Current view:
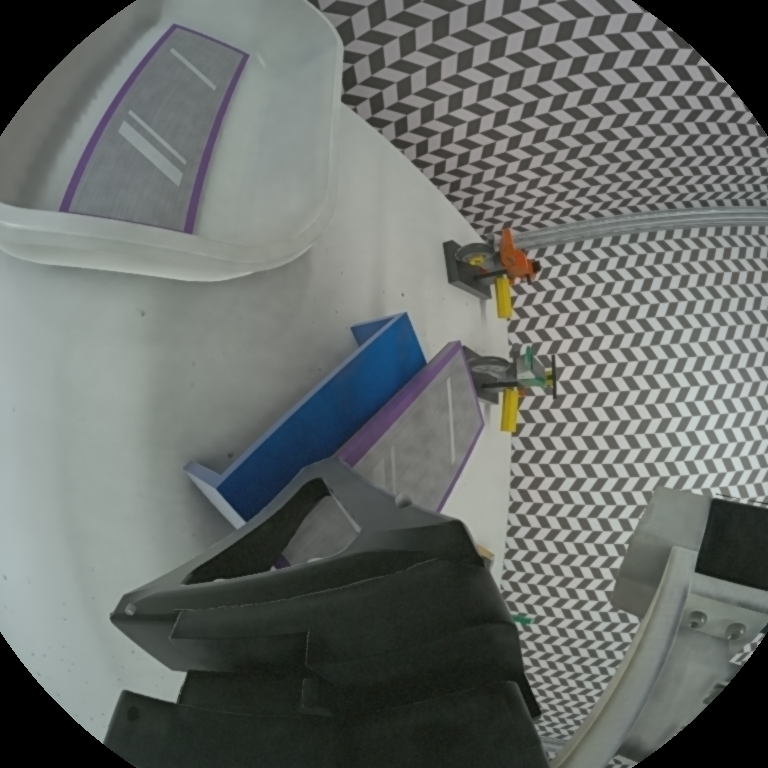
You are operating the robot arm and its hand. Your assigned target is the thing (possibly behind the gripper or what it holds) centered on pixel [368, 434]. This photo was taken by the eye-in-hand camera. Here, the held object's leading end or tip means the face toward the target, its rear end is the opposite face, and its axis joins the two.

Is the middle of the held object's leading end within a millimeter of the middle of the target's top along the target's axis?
no
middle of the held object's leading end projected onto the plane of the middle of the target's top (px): (386, 459)
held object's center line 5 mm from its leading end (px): (417, 461)
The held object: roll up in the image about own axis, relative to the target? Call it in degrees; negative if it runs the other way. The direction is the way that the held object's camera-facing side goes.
7
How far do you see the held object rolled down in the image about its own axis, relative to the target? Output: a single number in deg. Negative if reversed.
-7
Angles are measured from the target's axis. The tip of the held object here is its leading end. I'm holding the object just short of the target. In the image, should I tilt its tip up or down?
Up
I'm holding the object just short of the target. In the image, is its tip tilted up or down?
Down
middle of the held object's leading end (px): (409, 461)
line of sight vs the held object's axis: 57°
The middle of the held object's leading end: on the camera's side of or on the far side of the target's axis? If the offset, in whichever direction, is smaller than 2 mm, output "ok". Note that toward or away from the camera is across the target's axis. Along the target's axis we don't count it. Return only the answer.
far side
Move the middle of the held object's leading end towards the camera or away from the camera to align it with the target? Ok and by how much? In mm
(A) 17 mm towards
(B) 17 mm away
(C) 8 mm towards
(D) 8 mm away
A
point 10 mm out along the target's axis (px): (383, 435)
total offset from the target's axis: 21 mm
